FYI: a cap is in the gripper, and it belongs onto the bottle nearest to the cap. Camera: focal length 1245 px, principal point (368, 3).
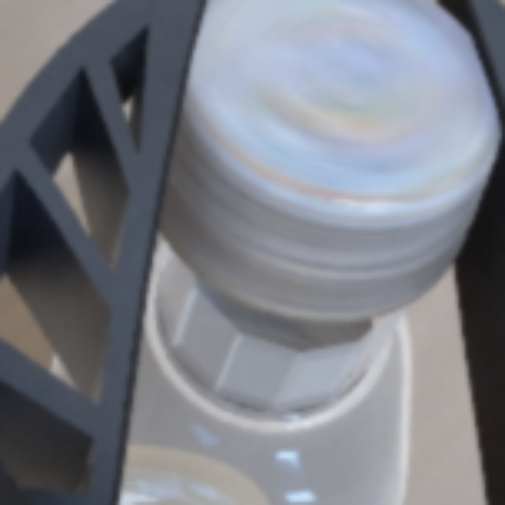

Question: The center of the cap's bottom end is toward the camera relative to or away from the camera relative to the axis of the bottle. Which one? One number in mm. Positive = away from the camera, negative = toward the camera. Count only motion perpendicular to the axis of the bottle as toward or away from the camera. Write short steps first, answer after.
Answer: Bottom at (306, 182), bottle at (298, 244)
Gap along the axis ≈ 24.4 mm
Pushed straight on, it lands at (267, 276)
Its miss has a component of 41.5 px toward the camera
Scale that way ≈ 6.22 px/mm
Offset = 41.5 / 6.22 = 6.7 mm
So: -6.7

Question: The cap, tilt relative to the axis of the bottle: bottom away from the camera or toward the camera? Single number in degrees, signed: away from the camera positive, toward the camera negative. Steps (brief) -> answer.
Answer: If it were straight, the cap would be seen about 35° from end-on
It's seen about 40° from end-on
Its rear end leans 40 - 35 = 5° away from the camera, so its bottom points toward the camera
So: -5
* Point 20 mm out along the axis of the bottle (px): (332, 168)
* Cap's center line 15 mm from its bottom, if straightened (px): (335, 113)
